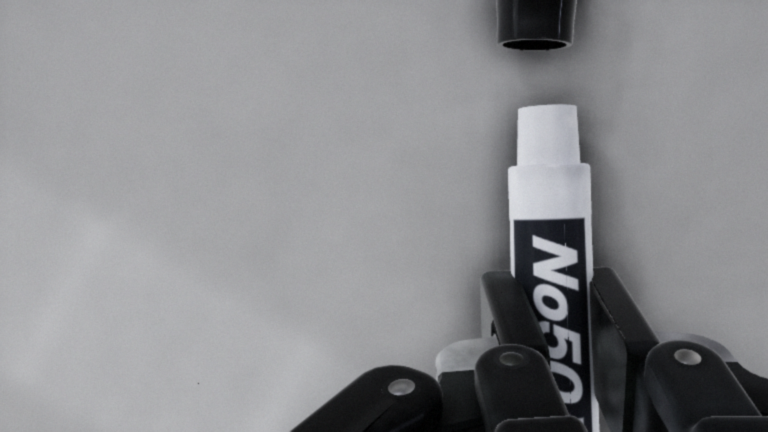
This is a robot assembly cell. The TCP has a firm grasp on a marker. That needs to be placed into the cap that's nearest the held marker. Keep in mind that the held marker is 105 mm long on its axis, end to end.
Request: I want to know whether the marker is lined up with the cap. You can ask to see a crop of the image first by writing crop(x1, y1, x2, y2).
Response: crop(370, 0, 760, 390)
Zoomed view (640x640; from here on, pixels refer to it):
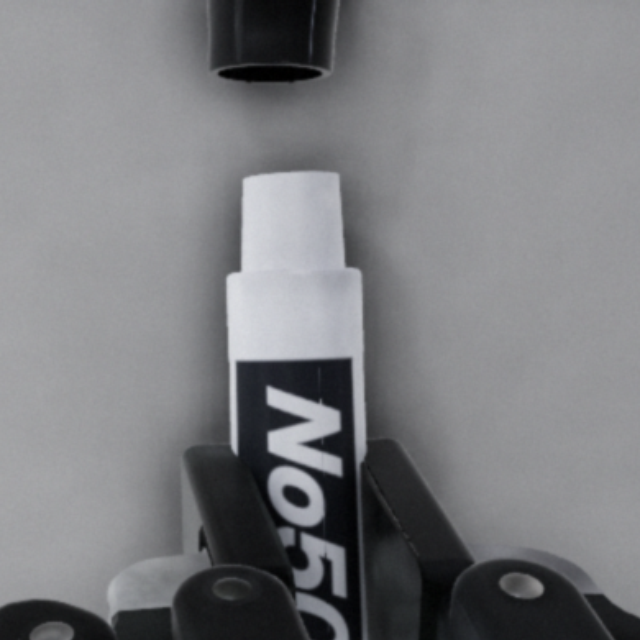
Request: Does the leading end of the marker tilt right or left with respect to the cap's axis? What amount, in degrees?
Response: left, 4°
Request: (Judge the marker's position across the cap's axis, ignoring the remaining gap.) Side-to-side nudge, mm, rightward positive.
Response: -3.1 mm
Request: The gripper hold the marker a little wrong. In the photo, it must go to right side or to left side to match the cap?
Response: Left side
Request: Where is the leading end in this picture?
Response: [290, 177]
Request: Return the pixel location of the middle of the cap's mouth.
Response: [269, 73]
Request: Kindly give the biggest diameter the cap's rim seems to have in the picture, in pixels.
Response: 106 px
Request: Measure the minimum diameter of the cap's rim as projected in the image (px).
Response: 17 px
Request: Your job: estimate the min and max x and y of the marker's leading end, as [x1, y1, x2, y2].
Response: [242, 171, 339, 183]
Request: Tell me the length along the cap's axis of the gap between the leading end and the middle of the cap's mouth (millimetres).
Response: 13.1 mm
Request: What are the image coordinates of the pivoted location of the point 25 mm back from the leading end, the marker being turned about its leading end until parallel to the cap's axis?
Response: [282, 372]
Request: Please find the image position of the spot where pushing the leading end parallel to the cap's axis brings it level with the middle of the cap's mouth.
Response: [294, 74]
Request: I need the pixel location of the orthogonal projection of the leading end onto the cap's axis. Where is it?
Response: [265, 177]
